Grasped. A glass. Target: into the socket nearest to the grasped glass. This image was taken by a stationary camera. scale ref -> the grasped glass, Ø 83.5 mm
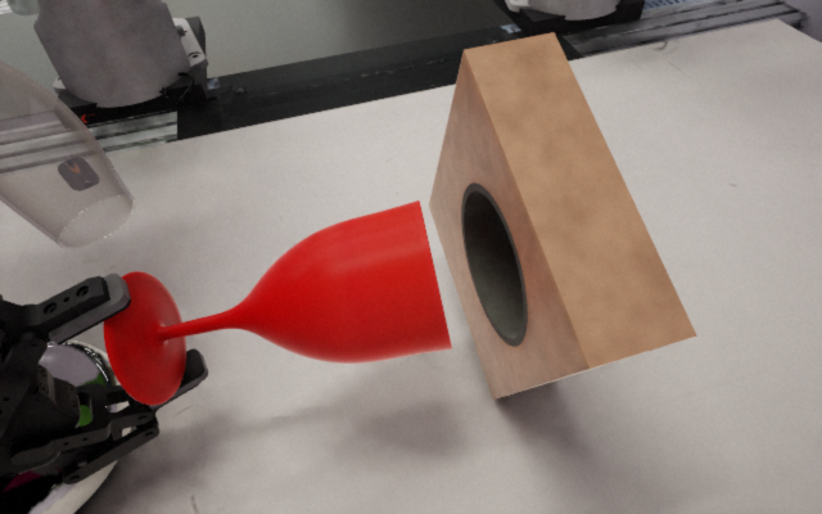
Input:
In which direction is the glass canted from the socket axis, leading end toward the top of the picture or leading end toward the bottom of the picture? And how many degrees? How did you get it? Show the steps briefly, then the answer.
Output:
Leading end at (436, 274)
50 mm back along its center line: (348, 293)
If it were straight, that would be at (347, 297)
The difference has a component of 3.6 px toward the top of the picture
At about 1.83 px/mm, that's 3.6 / 1.83 = 2.0 mm
Its back end leans asin(2.0 / 50) = 2° that way, so its leading end points toward the bottom of the picture
So: 2° down
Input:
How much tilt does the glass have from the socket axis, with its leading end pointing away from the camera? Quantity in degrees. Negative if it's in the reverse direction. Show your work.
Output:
If it were straight, the glass would be seen about 79° from end-on
It's seen about 90° from end-on
Its back end leans 90 - 79 = 11° further from the camera, so its leading end points nearer to the camera
So: -11
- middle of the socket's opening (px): (490, 265)
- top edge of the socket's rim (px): (470, 192)
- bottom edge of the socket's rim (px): (510, 338)
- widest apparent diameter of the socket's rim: 151 px
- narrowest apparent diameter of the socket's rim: 46 px
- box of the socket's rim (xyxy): [463, 191, 523, 338]
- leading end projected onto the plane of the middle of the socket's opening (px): (490, 259)
